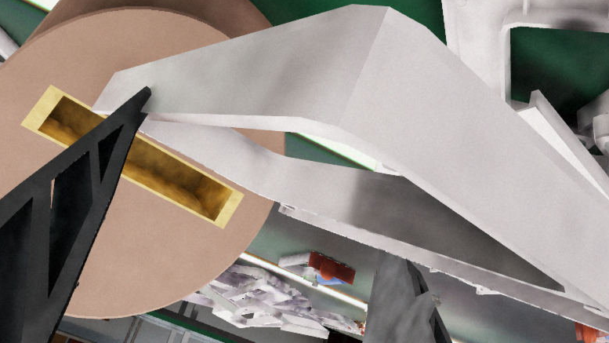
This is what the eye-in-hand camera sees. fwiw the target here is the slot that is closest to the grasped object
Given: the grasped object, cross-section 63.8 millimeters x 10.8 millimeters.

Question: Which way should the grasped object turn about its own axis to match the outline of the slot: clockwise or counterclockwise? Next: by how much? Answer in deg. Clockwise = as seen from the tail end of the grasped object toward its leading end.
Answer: Clockwise, 1°
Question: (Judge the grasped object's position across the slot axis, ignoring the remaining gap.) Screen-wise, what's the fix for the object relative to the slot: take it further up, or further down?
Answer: Take it further down on the screen.
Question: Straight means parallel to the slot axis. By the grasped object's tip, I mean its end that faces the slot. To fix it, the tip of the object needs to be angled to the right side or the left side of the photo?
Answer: It needs to be angled to the right side.
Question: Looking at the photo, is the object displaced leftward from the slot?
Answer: No
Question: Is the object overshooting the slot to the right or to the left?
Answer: right
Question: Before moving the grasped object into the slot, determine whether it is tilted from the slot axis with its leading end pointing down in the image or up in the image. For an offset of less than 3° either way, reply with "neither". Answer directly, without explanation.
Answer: Down
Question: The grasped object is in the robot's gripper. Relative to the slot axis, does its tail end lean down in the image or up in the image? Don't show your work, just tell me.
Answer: Up
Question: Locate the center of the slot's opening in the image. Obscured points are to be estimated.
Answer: [145, 163]
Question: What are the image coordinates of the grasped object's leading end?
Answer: [208, 150]
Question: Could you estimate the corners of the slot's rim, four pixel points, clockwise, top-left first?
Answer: [63, 95], [233, 191], [214, 221], [37, 130]
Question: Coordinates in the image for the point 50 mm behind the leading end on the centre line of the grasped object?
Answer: [313, 171]
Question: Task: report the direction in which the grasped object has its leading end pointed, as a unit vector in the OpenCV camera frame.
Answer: [-0.56, 0.09, 0.83]
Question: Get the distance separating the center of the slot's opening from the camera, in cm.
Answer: 16.0 cm
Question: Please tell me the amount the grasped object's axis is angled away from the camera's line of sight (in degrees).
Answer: 23°
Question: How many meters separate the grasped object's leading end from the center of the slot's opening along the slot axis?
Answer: 0.031 m
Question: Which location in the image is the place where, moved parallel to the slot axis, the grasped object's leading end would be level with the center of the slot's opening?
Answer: [182, 127]
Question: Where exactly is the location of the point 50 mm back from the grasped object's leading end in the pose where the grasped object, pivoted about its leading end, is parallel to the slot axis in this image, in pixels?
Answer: [287, 219]
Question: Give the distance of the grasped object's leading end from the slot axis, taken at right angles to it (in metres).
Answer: 0.016 m
